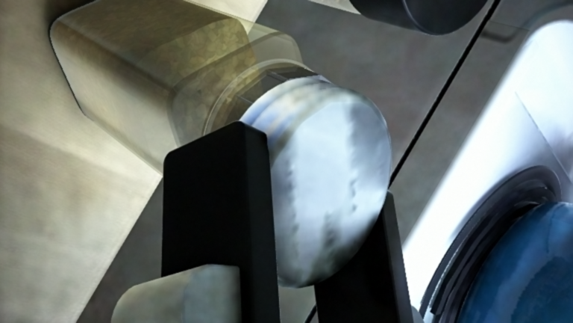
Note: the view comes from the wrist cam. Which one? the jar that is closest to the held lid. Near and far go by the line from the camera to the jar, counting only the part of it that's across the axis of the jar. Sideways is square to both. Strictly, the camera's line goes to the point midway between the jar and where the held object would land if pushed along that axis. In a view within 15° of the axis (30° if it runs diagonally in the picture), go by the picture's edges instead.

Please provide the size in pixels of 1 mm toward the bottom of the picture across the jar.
4.1
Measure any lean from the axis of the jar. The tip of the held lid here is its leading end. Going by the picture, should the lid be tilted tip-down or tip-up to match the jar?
tip-up
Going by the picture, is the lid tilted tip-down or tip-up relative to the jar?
tip-down
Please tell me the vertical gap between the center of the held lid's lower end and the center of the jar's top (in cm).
1.08 cm
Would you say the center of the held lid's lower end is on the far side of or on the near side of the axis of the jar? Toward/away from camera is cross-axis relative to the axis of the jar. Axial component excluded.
near side
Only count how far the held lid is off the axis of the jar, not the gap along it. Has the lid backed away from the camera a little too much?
No
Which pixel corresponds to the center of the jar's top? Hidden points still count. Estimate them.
(295, 151)
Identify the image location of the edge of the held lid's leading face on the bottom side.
(247, 268)
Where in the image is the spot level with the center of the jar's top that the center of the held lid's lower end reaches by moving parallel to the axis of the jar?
(262, 159)
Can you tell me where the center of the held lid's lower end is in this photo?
(292, 177)
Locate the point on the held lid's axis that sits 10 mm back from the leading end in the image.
(325, 192)
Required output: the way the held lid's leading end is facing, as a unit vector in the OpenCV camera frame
[-0.68, -0.29, 0.67]
